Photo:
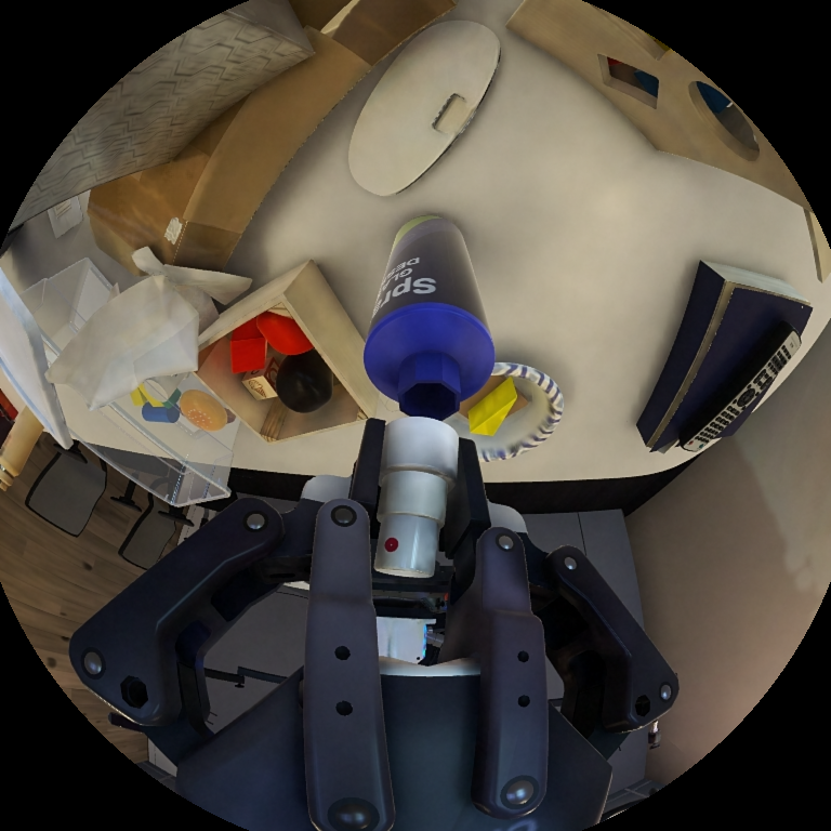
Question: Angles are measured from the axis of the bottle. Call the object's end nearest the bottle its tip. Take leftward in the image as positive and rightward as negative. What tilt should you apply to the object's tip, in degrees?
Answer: 4°
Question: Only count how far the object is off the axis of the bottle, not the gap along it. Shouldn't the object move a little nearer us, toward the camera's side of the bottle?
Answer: Yes
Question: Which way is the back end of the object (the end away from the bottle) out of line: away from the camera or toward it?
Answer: Away from the camera
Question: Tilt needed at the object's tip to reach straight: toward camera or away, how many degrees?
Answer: Away, 5°
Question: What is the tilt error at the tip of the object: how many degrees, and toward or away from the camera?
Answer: 5° toward the camera
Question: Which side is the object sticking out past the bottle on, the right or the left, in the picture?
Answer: left
